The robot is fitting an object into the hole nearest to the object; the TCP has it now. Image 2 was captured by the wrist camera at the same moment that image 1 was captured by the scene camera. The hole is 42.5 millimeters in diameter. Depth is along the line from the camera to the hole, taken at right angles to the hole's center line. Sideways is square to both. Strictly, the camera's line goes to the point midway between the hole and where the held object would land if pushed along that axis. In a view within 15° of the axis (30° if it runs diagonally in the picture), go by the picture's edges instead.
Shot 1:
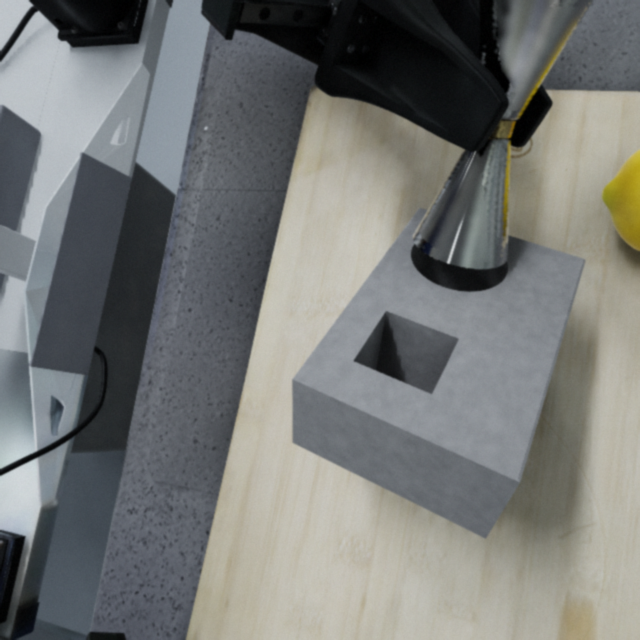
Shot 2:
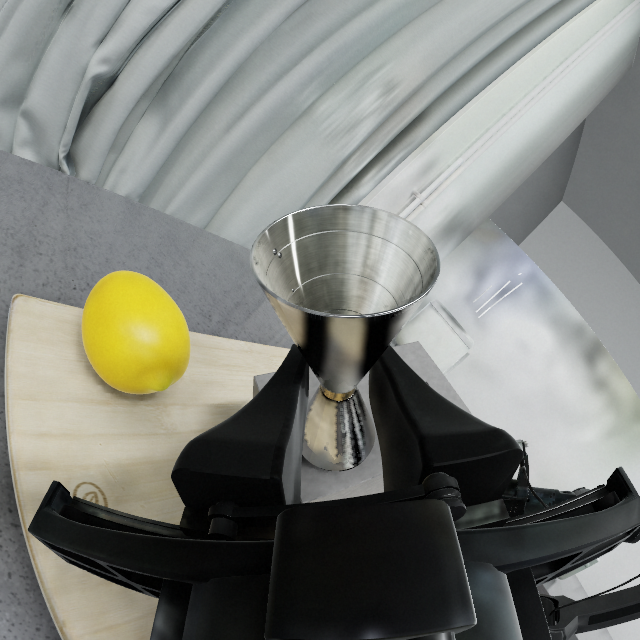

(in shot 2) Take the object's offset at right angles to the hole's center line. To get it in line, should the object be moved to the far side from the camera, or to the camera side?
To the far side from the camera, 1.9 mm.

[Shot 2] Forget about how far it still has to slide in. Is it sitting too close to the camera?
Yes

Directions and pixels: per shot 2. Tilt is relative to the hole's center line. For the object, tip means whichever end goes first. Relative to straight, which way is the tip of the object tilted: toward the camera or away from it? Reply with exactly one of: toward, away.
away

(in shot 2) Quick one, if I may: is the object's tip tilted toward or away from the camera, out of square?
Away

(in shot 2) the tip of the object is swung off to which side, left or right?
right

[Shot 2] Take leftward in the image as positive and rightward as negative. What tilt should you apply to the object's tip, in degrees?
8°

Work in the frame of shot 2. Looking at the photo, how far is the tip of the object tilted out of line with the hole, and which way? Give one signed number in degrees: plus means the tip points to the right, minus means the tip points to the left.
8°
